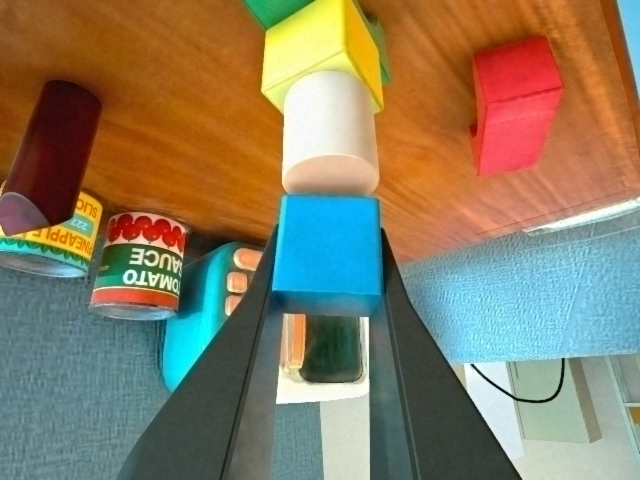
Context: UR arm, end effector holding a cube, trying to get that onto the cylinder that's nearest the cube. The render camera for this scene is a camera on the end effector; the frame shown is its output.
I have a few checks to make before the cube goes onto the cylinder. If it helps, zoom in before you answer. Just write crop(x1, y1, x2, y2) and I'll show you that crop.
crop(180, 110, 410, 340)
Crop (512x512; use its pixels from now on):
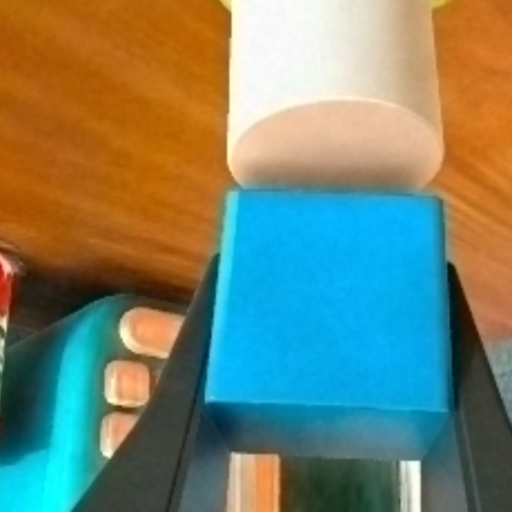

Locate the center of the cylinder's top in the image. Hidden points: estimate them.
[335, 164]

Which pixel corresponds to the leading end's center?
[332, 240]

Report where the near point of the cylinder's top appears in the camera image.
[334, 98]

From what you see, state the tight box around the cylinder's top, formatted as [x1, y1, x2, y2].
[228, 99, 443, 215]

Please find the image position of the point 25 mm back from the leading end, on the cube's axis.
[326, 405]

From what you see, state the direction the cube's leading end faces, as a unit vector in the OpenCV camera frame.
[0.04, -0.91, 0.40]

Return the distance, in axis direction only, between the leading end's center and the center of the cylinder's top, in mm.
3.9 mm

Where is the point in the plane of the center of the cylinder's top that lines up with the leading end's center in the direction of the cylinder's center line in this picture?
[332, 217]

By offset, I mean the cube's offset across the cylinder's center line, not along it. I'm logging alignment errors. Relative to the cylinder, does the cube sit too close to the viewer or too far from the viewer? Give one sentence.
It sits too far from the viewer.

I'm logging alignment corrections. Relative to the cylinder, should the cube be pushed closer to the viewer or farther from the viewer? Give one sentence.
It should be pushed closer to the viewer.
